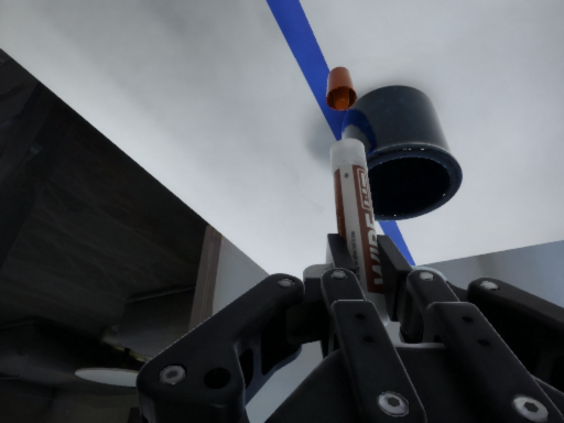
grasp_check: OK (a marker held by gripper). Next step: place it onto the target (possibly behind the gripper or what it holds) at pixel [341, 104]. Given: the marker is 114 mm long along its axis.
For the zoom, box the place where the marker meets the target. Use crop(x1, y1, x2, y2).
crop(270, 80, 420, 230)
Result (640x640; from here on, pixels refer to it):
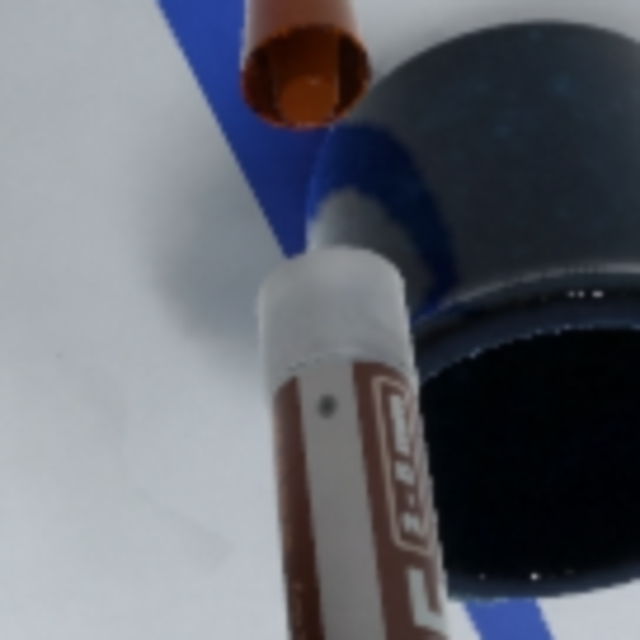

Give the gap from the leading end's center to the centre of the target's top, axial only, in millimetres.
43.0 mm

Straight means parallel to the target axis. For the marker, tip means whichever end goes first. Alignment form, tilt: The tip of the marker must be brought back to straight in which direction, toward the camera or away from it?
The tip must be brought back 5° away from the camera.

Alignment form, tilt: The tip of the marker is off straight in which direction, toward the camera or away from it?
The tip is off straight by 5° toward the camera.

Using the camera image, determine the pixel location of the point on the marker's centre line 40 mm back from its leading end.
(361, 571)

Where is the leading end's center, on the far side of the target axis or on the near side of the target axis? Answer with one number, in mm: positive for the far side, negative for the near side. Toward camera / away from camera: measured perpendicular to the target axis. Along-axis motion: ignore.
-4.8

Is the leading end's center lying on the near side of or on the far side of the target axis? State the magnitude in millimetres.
near side, 4.8 mm

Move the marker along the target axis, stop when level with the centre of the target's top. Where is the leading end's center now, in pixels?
(307, 75)

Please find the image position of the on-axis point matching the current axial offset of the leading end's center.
(329, 321)

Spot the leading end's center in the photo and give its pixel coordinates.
(329, 294)

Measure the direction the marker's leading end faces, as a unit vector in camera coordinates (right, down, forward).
[0.00, -0.86, 0.51]

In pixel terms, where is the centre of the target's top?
(307, 103)
